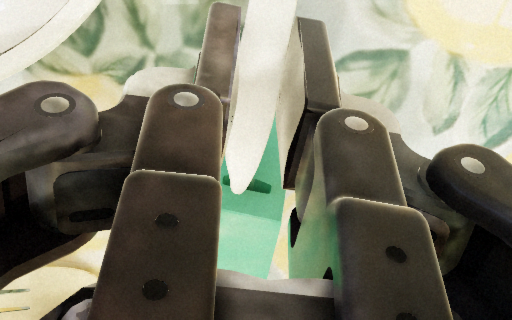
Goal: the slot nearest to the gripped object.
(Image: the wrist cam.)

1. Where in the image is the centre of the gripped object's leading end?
[237, 191]

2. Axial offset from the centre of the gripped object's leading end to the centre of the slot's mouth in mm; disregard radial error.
3 mm

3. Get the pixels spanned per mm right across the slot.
3.4

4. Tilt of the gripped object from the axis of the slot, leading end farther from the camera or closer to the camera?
Closer

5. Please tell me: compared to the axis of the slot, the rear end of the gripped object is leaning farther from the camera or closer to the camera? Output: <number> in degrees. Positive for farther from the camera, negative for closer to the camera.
+7

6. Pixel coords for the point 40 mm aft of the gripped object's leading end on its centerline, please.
[260, 55]

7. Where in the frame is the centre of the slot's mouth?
[247, 183]

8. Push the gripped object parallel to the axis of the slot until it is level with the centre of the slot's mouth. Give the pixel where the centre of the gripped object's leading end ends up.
[236, 199]

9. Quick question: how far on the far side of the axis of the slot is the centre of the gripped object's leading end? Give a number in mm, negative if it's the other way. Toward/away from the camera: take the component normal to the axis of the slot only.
-8

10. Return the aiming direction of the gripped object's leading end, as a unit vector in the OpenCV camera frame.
[-0.15, 0.84, 0.53]
